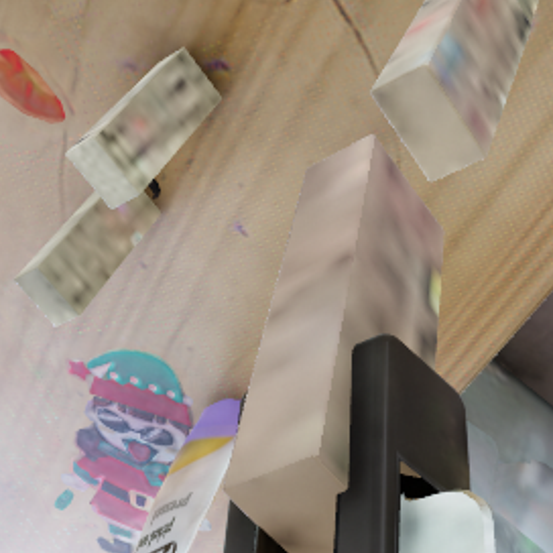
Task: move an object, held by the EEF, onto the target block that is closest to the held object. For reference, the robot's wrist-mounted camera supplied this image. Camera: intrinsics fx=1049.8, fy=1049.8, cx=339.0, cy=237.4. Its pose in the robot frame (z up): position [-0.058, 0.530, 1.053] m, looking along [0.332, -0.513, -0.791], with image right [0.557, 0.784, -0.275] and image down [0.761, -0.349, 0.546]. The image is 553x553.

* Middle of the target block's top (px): (427, 125)
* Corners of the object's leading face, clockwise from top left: (305, 167), (373, 131), (446, 231), (379, 262)
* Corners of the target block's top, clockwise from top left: (367, 92), (426, 61), (488, 158), (429, 184)
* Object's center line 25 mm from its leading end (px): (362, 283)
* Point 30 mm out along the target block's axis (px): (395, 197)
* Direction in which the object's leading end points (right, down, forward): [0.12, -0.59, 0.80]
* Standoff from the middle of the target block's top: 35.8 mm
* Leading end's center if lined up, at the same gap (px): (387, 213)
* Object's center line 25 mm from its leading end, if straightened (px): (339, 277)

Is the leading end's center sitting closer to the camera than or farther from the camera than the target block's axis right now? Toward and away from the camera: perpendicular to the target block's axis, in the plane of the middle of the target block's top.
Closer

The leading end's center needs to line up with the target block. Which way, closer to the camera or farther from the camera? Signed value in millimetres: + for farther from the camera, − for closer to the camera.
1.8

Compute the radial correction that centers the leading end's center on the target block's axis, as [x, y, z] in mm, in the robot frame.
[3.6, 0.3, 0.0]

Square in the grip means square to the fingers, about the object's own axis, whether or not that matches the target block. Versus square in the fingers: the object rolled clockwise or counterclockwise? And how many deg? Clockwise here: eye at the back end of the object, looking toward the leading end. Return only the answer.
0.6 degrees clockwise

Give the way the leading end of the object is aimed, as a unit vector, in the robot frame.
[-0.12, -0.11, -0.99]

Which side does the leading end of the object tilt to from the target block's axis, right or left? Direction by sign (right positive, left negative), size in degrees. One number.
-9.3

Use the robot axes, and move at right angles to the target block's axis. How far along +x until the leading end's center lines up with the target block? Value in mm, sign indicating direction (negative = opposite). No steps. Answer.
3.6

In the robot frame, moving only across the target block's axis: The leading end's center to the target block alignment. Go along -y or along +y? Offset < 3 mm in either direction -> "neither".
neither

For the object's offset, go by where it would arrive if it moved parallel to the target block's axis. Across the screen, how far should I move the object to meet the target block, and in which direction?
3.1 mm to the right

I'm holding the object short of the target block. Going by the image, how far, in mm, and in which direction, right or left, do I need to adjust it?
3.1 mm, right
